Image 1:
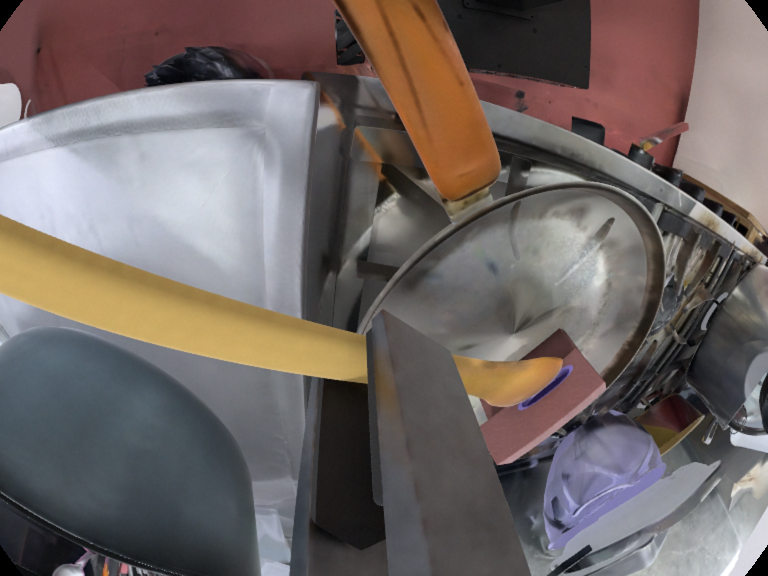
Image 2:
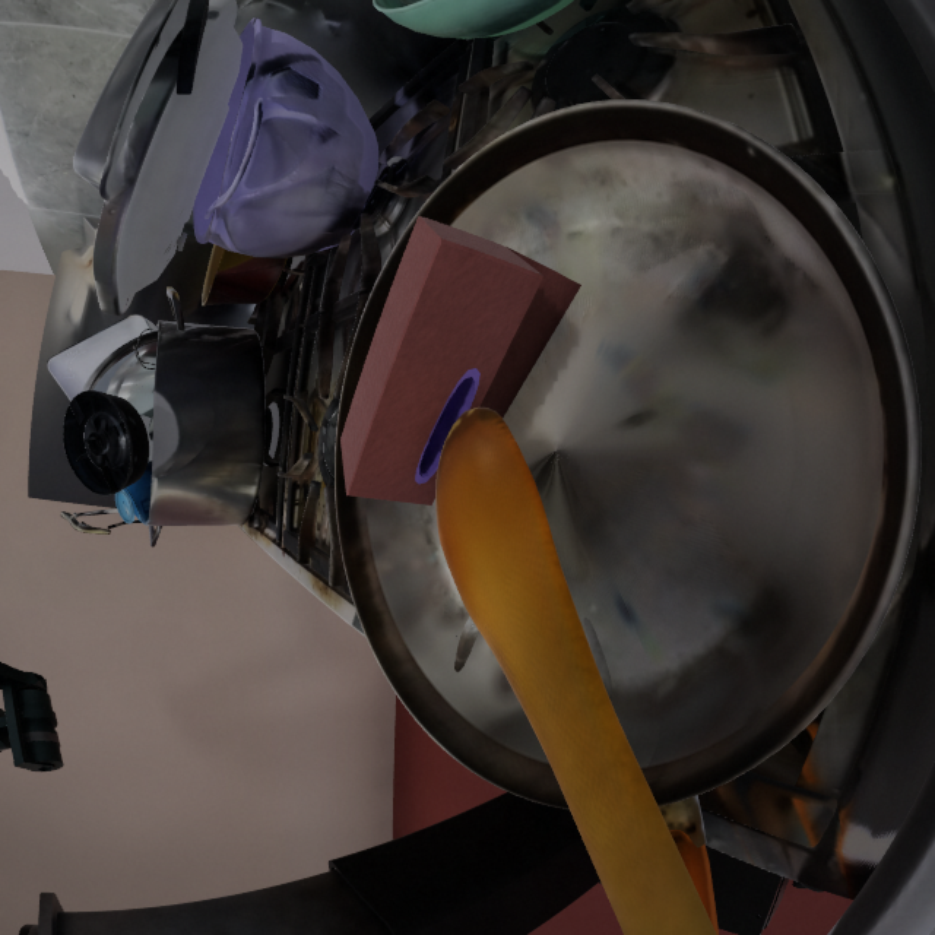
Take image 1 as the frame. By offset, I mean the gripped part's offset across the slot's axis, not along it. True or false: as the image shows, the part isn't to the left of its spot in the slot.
True
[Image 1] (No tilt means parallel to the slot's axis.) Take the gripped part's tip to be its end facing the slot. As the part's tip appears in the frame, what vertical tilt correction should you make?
Tip tilted down
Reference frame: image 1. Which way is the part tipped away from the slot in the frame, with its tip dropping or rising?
rising
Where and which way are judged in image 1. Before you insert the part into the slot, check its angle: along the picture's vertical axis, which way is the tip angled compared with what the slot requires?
Up
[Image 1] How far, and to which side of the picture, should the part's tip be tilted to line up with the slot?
4° to the left
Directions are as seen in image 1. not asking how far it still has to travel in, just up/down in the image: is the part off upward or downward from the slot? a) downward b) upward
b
